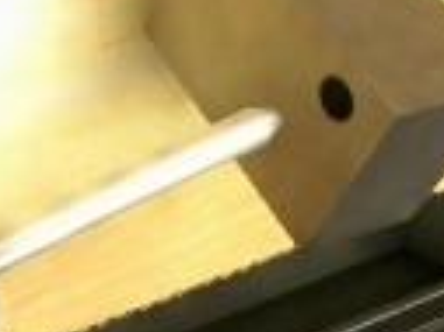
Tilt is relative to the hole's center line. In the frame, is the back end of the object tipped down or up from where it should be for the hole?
down

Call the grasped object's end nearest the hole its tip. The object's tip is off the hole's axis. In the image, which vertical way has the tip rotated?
Up

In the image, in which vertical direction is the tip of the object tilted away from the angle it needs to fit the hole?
Up

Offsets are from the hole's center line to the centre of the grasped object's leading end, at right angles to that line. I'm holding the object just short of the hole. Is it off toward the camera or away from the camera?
It's off away from the camera.

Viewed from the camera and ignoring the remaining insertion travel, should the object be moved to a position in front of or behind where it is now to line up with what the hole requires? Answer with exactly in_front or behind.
in_front

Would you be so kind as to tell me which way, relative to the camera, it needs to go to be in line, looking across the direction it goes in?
Toward the camera

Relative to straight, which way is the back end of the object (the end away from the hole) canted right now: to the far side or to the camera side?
Far side
